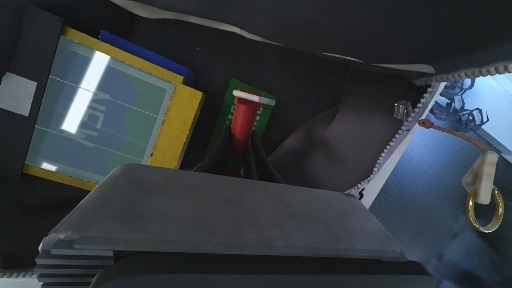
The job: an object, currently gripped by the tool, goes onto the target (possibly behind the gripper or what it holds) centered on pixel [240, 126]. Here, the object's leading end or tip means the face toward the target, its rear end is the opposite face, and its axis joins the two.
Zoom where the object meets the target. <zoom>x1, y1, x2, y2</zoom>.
<zoom>160, 50, 330, 220</zoom>
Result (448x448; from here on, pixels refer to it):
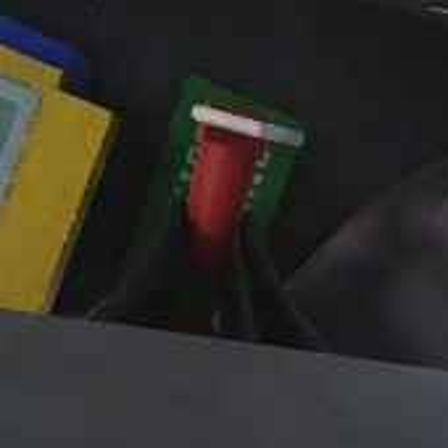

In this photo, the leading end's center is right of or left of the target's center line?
left

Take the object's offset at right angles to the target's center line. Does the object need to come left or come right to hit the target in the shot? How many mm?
Right, 5 mm

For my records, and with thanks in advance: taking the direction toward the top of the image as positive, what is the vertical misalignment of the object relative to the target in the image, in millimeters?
-7 mm

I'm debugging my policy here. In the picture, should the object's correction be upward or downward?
Upward

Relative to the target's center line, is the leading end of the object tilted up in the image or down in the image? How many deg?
up, 8 degrees

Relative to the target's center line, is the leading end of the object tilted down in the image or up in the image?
up

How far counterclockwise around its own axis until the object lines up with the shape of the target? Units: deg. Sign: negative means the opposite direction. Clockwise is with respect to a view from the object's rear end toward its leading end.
-8

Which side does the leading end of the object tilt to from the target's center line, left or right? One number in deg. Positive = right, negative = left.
-2

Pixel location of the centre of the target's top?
(212, 202)

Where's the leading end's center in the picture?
(206, 227)

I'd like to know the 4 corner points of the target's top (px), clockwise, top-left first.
(187, 71), (309, 123), (234, 319), (114, 281)

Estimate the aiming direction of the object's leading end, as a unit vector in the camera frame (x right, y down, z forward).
[-0.18, -0.30, 0.94]

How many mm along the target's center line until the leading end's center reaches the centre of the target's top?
Unclear when looking along the axis: about 32 to 54 mm. A look from the side would settle it.

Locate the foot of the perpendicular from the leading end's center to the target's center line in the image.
(218, 209)

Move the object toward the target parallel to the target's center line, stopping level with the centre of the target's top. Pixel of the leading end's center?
(201, 217)

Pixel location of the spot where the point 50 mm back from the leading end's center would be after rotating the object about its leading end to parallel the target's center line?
(215, 249)
